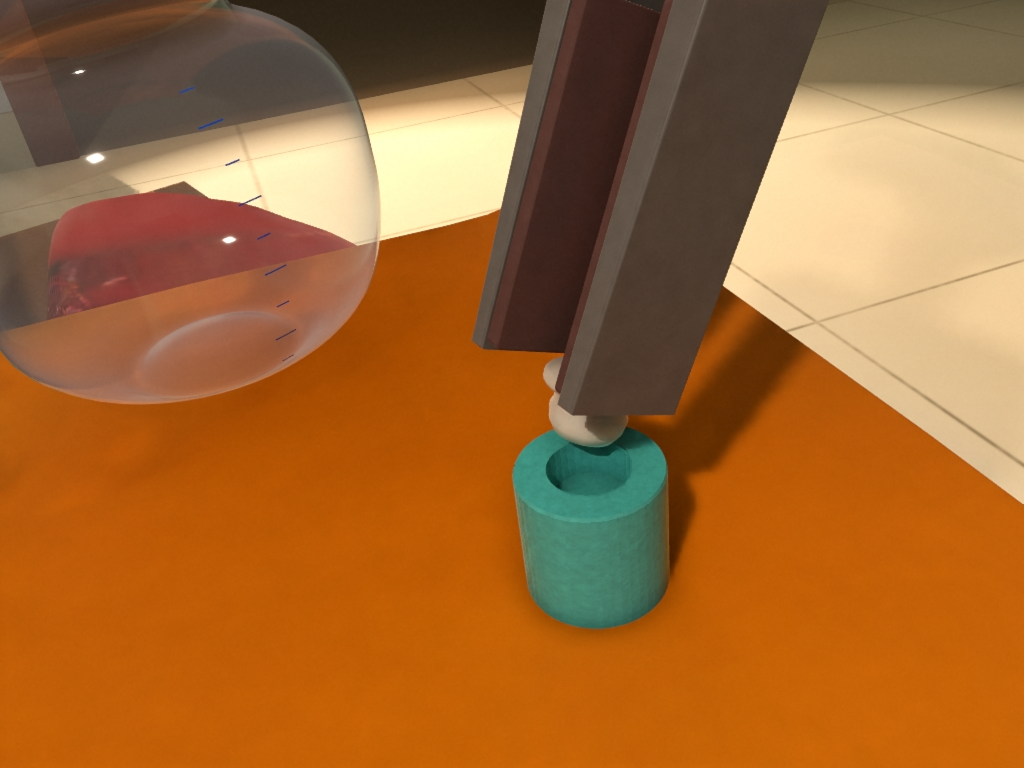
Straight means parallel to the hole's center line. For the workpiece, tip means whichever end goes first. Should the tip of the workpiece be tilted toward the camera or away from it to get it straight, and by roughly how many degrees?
Away from the camera, 12.5°

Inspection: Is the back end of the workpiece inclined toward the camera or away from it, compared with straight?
The back end is inclined 12.5° away from the camera.

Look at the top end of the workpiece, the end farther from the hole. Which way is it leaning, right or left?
Right

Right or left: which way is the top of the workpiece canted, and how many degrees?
Right, 17.1 degrees

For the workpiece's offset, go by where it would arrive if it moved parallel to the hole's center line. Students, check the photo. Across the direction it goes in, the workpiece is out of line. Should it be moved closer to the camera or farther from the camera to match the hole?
Closer

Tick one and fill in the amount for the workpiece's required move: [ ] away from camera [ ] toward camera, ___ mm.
Toward camera, 6 mm
